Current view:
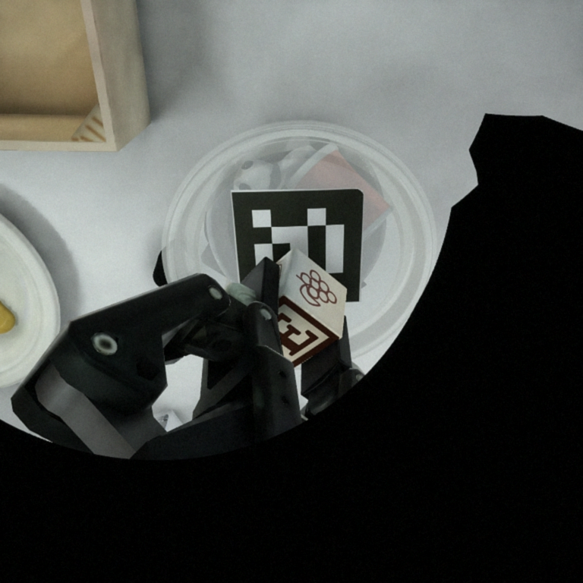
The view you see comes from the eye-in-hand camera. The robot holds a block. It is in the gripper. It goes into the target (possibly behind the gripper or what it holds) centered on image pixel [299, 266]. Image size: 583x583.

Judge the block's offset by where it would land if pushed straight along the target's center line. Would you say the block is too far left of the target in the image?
Yes
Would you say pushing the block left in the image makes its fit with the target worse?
Yes
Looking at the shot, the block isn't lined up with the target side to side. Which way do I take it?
Right
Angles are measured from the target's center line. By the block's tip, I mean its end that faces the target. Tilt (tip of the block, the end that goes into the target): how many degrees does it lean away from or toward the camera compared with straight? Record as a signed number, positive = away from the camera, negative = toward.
-10.3°
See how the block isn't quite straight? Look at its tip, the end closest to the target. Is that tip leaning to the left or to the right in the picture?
Right
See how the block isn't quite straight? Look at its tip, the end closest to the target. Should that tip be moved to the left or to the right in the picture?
Left
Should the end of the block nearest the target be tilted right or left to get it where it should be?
left
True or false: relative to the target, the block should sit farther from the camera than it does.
False
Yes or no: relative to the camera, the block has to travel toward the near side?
Yes
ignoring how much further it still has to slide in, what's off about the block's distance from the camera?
it's too far
